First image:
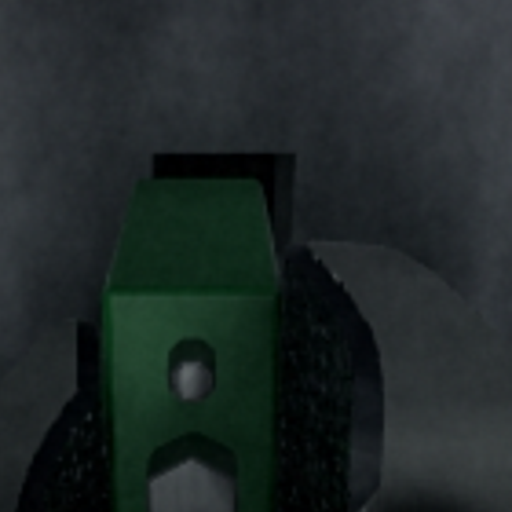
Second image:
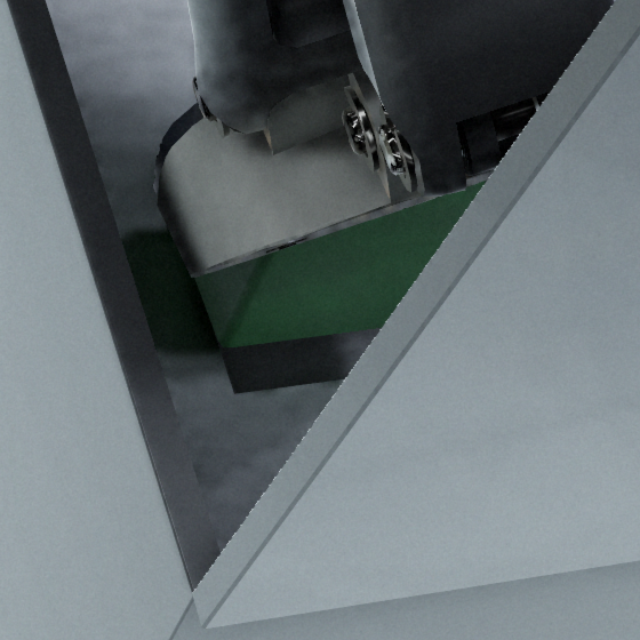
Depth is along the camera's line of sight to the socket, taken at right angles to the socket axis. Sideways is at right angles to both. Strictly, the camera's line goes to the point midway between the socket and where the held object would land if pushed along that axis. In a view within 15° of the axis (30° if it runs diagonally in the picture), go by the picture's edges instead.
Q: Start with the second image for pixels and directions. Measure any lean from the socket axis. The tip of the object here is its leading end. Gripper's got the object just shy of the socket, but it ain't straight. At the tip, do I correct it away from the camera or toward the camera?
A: Away
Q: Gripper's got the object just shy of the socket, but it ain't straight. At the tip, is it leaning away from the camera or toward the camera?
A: Toward
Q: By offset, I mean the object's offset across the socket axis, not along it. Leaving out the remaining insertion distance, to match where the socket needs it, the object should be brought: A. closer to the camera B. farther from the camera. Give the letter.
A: A
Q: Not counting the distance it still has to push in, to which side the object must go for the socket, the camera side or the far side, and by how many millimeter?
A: To the camera side, 1.1 mm.
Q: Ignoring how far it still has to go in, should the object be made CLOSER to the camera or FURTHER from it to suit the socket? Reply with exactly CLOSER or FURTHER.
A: CLOSER
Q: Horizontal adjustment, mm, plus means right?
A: 4.1 mm
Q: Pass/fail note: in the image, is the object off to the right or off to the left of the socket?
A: Off to the left
